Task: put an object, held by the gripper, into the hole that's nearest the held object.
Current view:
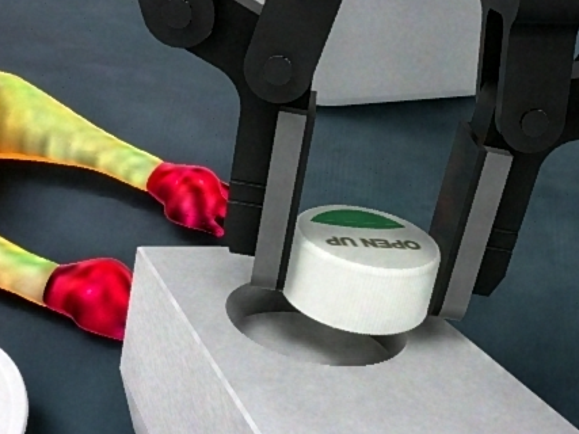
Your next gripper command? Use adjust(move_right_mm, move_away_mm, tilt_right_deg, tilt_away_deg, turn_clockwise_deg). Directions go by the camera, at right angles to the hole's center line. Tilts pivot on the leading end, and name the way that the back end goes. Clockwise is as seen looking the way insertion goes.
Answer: adjust(-6.2, -8.5, 0, 4, 0)

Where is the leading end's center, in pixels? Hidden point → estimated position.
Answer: (354, 293)

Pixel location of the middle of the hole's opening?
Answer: (317, 317)

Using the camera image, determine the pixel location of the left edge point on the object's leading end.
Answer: (281, 277)

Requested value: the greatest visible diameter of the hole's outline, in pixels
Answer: 185 px

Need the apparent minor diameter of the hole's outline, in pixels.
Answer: 81 px

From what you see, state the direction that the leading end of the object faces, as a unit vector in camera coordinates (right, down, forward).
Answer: [-0.22, 0.91, 0.35]

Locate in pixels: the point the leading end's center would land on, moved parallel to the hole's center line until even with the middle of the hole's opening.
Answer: (351, 307)

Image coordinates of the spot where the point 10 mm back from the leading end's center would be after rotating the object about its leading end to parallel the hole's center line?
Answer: (364, 250)
